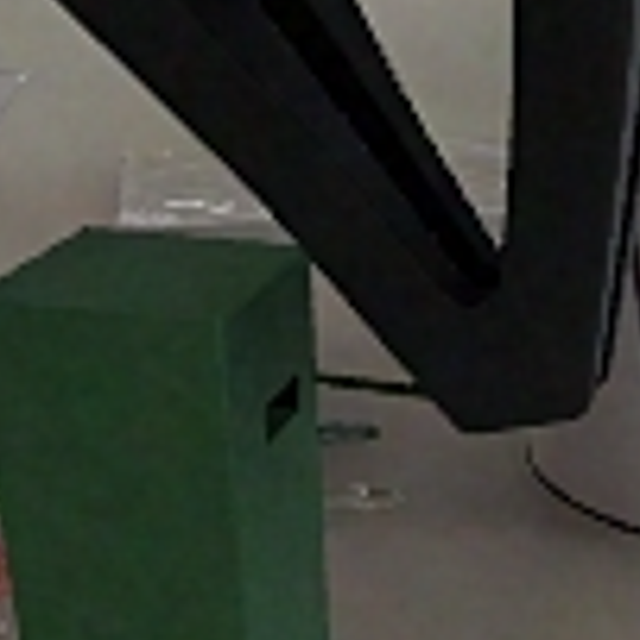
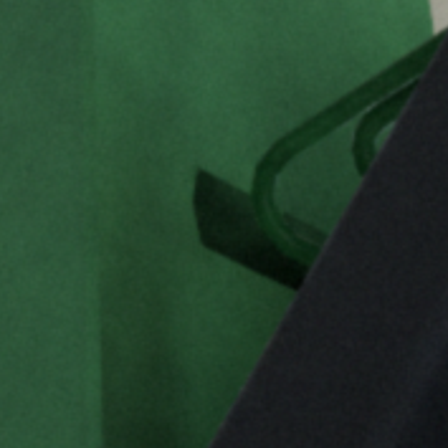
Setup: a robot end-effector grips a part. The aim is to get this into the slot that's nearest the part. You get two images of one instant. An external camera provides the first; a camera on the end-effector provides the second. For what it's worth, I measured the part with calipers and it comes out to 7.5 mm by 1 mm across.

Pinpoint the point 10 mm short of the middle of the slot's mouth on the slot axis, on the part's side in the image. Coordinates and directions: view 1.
x=371, y=417
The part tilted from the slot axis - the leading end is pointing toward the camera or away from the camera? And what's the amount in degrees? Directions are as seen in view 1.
Away, 2.0°
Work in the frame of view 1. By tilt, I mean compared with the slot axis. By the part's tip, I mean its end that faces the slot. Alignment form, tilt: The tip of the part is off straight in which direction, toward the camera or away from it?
The tip is off straight by 2.0° away from the camera.
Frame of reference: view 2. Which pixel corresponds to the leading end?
x=271, y=239
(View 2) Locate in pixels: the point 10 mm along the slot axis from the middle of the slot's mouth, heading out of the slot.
x=434, y=140
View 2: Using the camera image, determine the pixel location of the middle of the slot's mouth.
x=279, y=245
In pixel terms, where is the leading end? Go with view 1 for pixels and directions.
x=313, y=378
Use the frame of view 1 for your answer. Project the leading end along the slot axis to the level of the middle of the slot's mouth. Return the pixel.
x=291, y=376
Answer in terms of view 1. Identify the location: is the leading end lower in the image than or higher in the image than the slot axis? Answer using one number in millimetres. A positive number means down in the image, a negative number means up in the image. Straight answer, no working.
-4
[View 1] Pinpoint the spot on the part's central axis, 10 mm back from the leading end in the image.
x=400, y=389
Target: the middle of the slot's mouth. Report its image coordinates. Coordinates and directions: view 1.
x=283, y=408
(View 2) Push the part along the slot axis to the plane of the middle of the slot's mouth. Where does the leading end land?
x=232, y=265
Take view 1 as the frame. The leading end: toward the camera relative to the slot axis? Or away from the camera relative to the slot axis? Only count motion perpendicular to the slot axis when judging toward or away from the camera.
Away
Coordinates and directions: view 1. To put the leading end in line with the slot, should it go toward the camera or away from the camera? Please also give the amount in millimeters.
Toward, 2 mm
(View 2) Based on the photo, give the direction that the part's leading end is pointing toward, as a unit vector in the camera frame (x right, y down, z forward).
[-0.78, 0.52, 0.34]
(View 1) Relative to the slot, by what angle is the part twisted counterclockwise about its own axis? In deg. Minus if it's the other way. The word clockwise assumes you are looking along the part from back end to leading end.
-27.3
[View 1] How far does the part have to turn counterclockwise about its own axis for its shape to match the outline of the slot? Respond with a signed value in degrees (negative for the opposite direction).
27.3
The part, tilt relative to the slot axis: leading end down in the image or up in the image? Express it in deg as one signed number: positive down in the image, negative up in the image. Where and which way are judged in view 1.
-1.7
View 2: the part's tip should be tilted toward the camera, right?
no
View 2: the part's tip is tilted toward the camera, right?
yes
